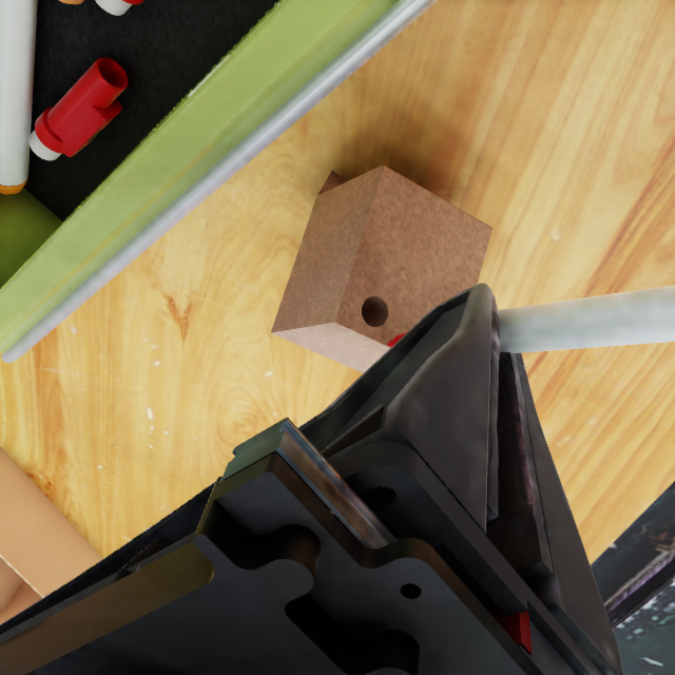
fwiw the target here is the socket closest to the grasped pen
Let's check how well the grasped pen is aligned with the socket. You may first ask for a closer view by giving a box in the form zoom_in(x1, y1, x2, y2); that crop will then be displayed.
zoom_in(280, 240, 450, 410)
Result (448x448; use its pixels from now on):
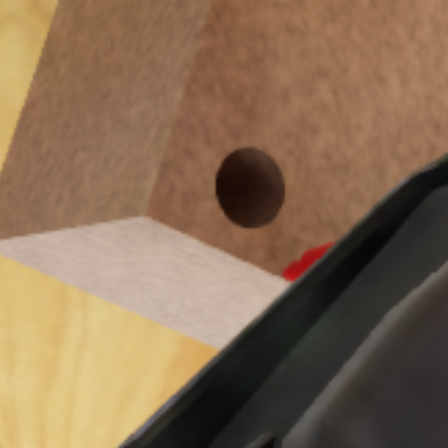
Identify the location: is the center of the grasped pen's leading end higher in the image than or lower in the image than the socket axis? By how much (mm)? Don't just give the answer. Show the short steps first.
Leading end at (286, 273), socket at (250, 188)
Gap along the axis ≈ 1.9 mm
Pushed straight in, it lands at (275, 274)
Its miss has a component of 89.2 px down in the image
Scale that way ≈ 10.08 px/mm
Offset = 89.2 / 10.08 = 8.8 mm
Answer: 8.8 mm lower
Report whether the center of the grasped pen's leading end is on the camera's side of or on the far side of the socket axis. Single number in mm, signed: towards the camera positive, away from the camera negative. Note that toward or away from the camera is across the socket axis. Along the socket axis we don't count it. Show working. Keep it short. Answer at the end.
Leading end at (286, 273), socket at (250, 188)
Gap along the axis ≈ 1.9 mm
Pushed straight in, it lands at (275, 274)
Its miss has a component of 13.2 px away from the camera
Scale that way ≈ 8.48 px/mm
Offset = 13.2 / 8.48 = 1.6 mm
Answer: -1.6
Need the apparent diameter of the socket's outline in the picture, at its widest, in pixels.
82
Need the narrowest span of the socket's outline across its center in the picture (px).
69
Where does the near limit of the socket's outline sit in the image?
(215, 192)
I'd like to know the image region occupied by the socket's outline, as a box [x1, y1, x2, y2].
[215, 147, 284, 229]
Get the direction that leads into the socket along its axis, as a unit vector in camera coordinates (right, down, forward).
[-0.48, 0.06, 0.87]
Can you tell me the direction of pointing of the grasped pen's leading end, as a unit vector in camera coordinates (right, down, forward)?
[-0.54, 0.07, 0.84]
